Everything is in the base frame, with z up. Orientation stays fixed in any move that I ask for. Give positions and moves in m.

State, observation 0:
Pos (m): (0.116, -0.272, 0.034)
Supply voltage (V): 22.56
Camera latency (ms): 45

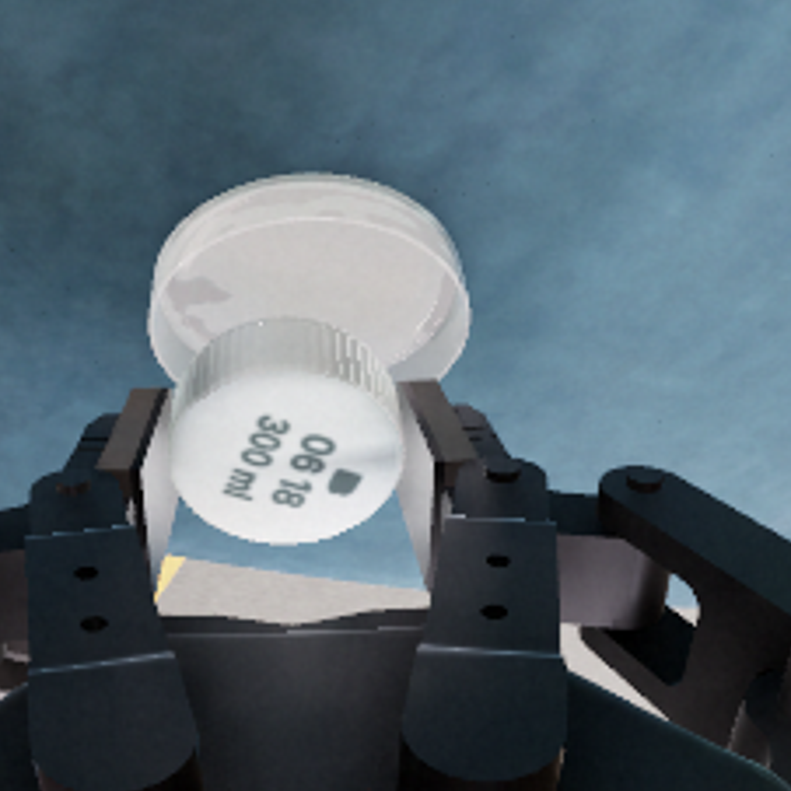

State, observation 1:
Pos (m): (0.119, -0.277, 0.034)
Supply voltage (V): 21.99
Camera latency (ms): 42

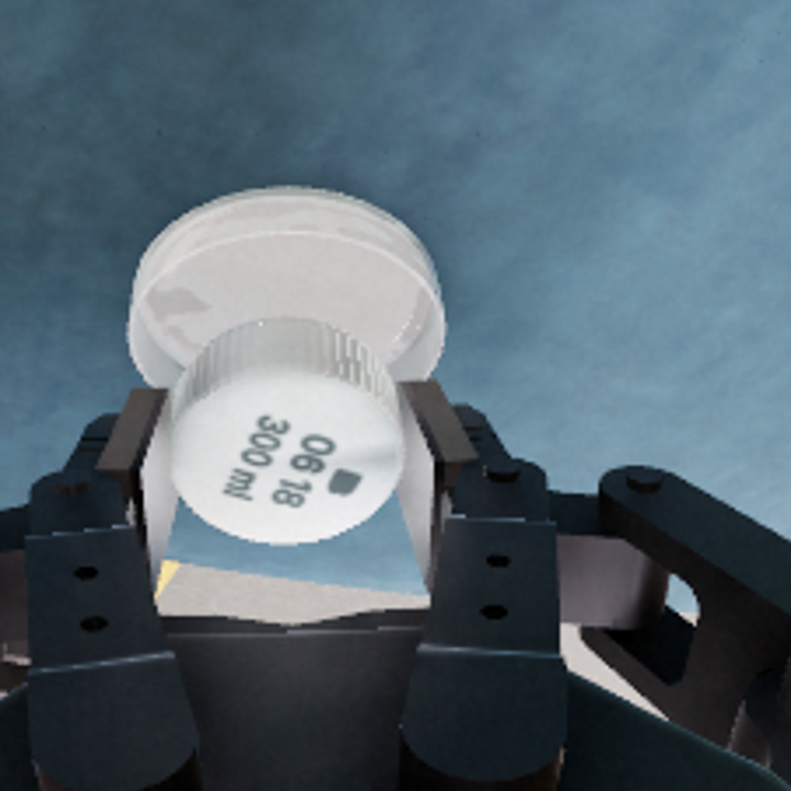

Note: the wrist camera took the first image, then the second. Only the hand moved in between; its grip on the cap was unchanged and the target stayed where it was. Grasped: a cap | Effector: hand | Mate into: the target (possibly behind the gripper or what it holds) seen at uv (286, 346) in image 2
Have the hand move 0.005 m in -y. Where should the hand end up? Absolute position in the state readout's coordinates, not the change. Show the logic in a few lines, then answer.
Now at (0.119, -0.277, 0.034)
Move by (0.000, -0.005, 0.000)
x: 0.119 + 0.000 = 0.119
y: -0.277 - 0.005 = -0.282
z: 0.034 + 0.000 = 0.034
=> (0.119, -0.282, 0.034)
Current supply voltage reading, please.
21.99 V
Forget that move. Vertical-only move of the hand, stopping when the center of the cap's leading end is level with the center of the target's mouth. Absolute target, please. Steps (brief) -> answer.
Now at (0.119, -0.277, 0.034)
Move by (0.000, 0.000, -0.011)
x: 0.119 + 0.000 = 0.119
y: -0.277 + 0.000 = -0.277
z: 0.034 - 0.011 = 0.023
=> (0.119, -0.277, 0.023)
